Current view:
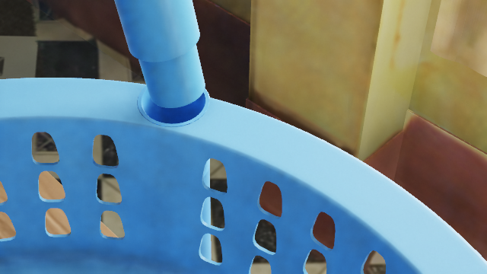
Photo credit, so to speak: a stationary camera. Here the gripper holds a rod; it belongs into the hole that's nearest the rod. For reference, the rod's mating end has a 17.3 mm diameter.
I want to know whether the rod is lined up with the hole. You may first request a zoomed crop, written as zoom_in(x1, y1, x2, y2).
zoom_in(70, 0, 260, 190)
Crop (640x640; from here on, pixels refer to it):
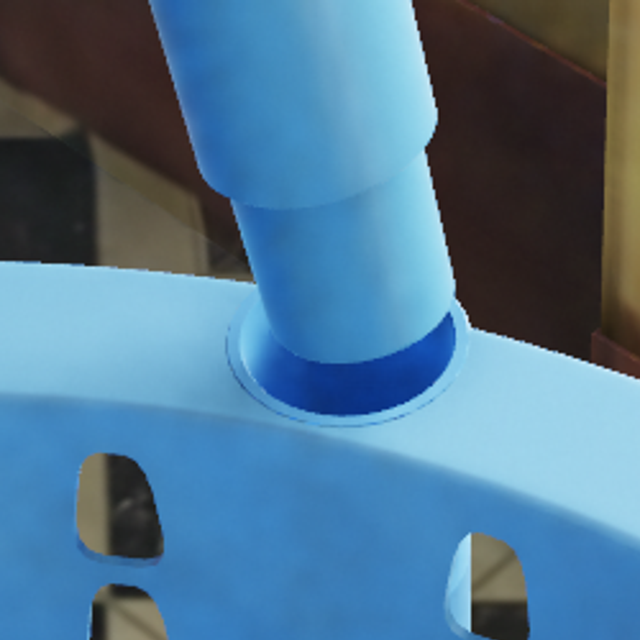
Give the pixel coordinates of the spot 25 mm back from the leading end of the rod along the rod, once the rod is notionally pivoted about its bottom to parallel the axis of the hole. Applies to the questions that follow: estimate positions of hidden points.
(352,96)
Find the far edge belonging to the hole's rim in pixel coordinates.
(344,265)
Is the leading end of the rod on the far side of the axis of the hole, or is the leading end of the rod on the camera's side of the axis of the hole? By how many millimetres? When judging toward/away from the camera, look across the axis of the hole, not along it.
Camera's side, 1.7 mm
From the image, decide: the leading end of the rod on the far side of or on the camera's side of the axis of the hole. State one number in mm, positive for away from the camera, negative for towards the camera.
-1.7
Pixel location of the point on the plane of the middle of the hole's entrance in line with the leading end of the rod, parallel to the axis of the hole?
(365,350)
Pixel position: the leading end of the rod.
(363,308)
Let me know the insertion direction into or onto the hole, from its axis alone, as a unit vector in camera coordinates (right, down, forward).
[-0.02, 0.68, 0.73]
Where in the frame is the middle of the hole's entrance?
(347,338)
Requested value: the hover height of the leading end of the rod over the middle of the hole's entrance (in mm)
5.4 mm
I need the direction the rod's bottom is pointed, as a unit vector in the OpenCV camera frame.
[0.17, 0.77, 0.61]
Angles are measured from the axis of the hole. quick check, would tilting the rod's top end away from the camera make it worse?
yes
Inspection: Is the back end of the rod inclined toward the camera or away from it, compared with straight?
The back end is inclined 10° away from the camera.
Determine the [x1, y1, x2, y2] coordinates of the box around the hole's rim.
[242, 265, 453, 414]
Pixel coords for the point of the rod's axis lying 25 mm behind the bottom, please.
(300,74)
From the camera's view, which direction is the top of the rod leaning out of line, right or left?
Left
